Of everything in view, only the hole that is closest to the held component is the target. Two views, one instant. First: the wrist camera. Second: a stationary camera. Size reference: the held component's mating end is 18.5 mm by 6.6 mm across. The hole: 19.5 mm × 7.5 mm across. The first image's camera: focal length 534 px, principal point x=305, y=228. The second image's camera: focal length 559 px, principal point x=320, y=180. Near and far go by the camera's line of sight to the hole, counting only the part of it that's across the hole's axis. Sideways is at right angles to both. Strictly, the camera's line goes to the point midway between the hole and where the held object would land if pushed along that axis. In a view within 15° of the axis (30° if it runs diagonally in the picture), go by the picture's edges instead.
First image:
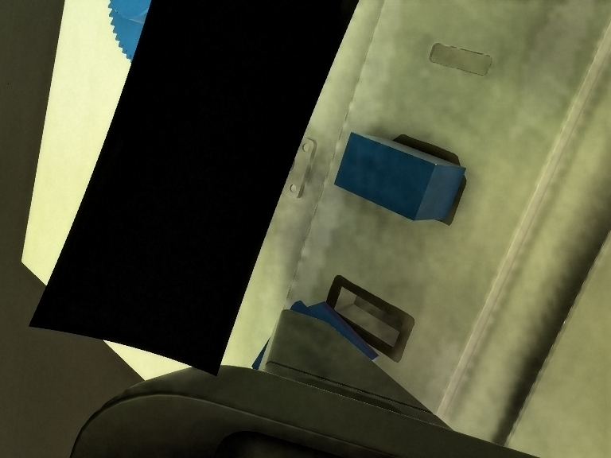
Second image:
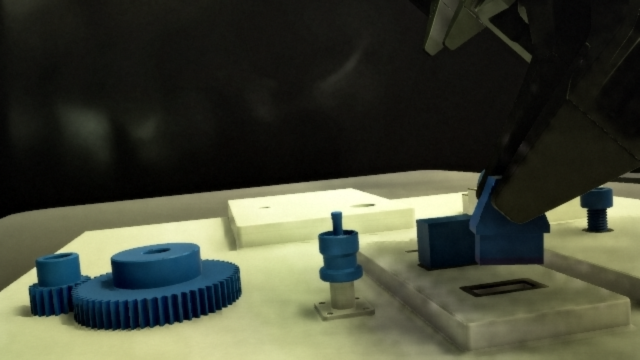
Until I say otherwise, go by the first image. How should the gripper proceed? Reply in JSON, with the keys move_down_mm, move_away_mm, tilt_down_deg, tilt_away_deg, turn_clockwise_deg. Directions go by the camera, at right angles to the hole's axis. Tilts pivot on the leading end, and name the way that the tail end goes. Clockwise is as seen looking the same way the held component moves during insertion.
{"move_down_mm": -2.9, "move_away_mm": -2.3, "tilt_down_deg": -3, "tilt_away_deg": 0, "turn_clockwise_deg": -15}
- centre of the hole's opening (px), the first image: x=366, y=316
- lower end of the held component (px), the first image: x=344, y=337
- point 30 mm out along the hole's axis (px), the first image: x=290, y=341
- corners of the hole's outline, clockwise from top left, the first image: x=340, y=285, x=403, y=322, x=393, y=349, x=331, y=310
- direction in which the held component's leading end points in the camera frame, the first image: [0.58, -0.08, 0.81]
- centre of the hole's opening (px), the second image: x=502, y=287
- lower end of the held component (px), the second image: x=508, y=262
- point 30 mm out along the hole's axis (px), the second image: x=497, y=190
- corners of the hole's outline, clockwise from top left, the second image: x=468, y=288, x=524, y=280, x=537, y=286, x=479, y=294
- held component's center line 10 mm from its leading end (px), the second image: x=508, y=229
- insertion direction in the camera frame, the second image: [0.08, 0.99, 0.08]
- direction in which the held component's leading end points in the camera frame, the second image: [0.04, 0.99, 0.09]
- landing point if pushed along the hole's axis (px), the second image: x=510, y=289
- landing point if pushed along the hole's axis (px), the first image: x=362, y=330
